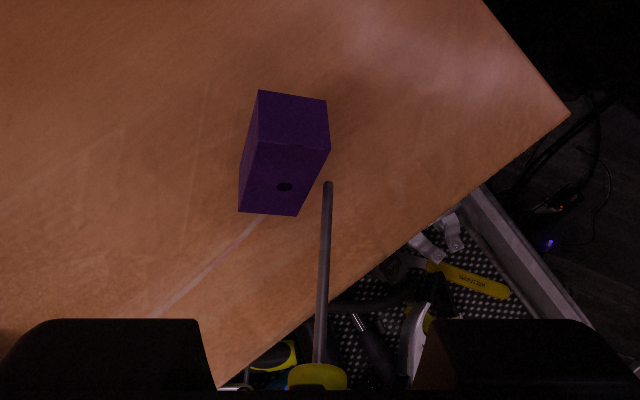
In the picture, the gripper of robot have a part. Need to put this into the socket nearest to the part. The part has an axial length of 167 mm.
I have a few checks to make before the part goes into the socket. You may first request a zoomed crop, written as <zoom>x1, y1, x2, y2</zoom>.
<zoom>260, 130, 410, 280</zoom>
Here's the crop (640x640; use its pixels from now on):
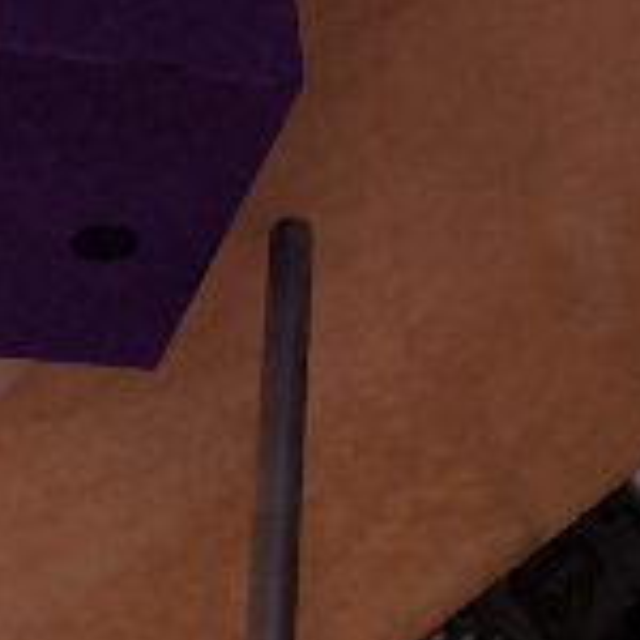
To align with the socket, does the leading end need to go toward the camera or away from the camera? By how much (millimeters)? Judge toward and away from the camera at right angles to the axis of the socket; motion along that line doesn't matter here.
away, 3.4 mm
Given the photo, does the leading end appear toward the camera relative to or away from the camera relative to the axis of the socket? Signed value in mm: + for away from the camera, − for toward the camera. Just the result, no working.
-3.4
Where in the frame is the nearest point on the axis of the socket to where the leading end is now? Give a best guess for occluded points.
(105, 255)
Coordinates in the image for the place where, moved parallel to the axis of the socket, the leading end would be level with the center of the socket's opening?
(291, 213)
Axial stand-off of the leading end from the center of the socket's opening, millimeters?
1.6 mm
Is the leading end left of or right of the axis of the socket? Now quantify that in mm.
right, 19.9 mm
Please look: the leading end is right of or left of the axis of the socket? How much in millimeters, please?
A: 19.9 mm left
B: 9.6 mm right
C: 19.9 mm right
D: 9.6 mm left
C
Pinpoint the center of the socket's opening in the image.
(105, 243)
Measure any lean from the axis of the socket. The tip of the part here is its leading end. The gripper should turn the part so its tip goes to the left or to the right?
So the tip goes to the left.
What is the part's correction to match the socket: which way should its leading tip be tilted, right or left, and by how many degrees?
Left, 7.1 degrees
